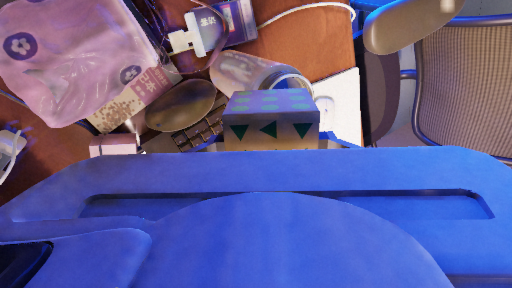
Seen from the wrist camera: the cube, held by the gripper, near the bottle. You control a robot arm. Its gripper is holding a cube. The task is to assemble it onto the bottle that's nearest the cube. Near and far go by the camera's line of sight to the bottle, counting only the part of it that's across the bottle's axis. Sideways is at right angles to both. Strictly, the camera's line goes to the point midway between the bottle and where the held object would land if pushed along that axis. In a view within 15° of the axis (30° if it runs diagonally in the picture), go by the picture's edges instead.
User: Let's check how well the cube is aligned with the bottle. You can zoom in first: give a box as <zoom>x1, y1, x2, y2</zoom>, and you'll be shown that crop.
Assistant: <zoom>160, 10, 350, 200</zoom>
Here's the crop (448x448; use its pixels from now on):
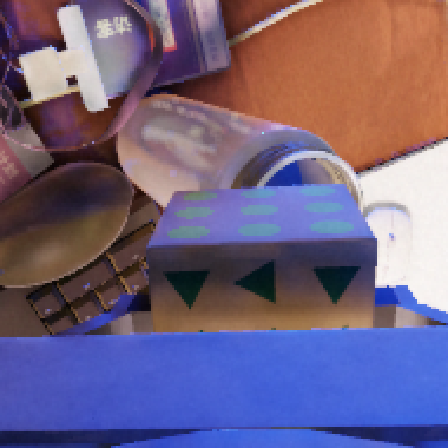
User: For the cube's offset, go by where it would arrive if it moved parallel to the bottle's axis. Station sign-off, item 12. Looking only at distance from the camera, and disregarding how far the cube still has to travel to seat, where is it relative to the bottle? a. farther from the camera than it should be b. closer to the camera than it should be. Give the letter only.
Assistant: b
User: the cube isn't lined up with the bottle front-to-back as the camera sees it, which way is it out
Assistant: forward, toward the camera
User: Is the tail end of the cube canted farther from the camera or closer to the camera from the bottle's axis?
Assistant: Closer
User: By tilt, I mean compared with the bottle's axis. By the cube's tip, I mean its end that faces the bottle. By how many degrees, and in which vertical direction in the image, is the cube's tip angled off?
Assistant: 14° up
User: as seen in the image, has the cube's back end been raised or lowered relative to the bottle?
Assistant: it's been lowered.
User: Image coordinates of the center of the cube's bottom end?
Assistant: [260, 267]
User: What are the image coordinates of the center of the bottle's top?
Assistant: [307, 221]
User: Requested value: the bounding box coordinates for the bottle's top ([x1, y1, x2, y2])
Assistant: [244, 152, 365, 284]
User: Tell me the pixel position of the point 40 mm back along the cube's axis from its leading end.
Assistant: [262, 318]
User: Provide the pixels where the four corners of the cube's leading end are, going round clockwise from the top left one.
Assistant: [172, 190], [346, 182], [340, 337], [187, 341]
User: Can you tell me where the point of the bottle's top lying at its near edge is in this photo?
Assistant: [257, 186]
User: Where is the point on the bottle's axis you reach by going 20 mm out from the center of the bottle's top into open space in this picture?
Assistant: [334, 236]
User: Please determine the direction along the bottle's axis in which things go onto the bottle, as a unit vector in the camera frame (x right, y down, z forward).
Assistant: [-0.38, -0.41, 0.83]
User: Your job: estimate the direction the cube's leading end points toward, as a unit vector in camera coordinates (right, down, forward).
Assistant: [0.05, -0.44, 0.90]
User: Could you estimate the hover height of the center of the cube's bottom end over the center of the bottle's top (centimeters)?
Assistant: 2.2 cm
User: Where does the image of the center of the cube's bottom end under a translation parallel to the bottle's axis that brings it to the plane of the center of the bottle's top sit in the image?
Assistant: [236, 248]
